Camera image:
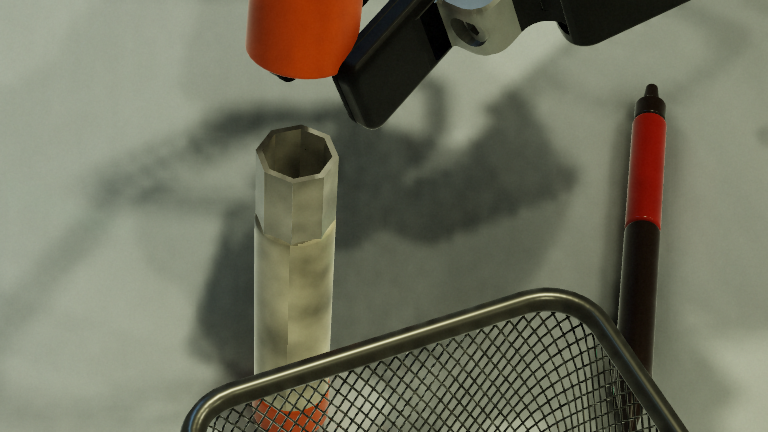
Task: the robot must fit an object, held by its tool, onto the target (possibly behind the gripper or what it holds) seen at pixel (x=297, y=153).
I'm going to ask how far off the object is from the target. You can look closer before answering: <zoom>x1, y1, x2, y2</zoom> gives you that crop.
<zoom>120, 0, 420, 300</zoom>
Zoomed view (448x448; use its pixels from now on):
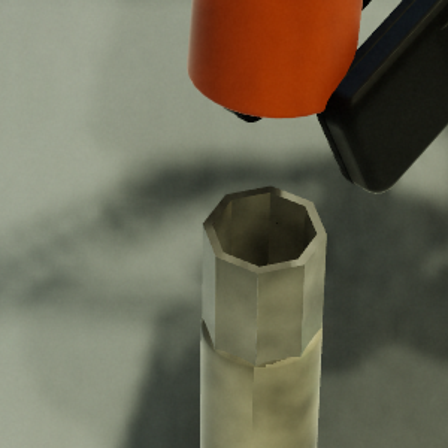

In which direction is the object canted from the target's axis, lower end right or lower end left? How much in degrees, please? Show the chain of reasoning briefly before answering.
Lower end at [269, 77]
10 mm back along its center line: [275, 17]
If it were straight, that would be at [271, 25]
The difference has a component of 4.1 px right
At about 6.98 px/mm, that's 4.1 / 6.98 = 0.6 mm
Its back end leans asin(0.6 / 10) = 3° that way, so its lower end points left
Final answer: Left, 3 degrees

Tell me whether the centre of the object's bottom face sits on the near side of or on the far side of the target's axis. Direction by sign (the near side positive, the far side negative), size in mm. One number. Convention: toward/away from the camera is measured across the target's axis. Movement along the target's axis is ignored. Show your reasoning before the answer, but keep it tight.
Lower end at [269, 77], target at [264, 228]
Gap along the axis ≈ 36.5 mm
Pushed straight on, it lands at [264, 250]
Its miss has a component of 22.1 px to the near side
Scale that way ≈ 4.64 px/mm
Offset = 22.1 / 4.64 = 4.8 mm
Final answer: +4.8

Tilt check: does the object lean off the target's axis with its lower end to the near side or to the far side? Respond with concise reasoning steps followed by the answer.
Lower end at [269, 77]
10 mm back along its center line: [275, 17]
If it were straight, that would be at [271, 25]
The difference has a component of 9.7 px to the far side
At about 4.67 px/mm, that's 9.7 / 4.67 = 2.1 mm
Its back end leans asin(2.1 / 10) = 12° that way, so its lower end points to the near side
Final answer: Near side

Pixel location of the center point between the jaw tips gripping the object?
[279, 110]
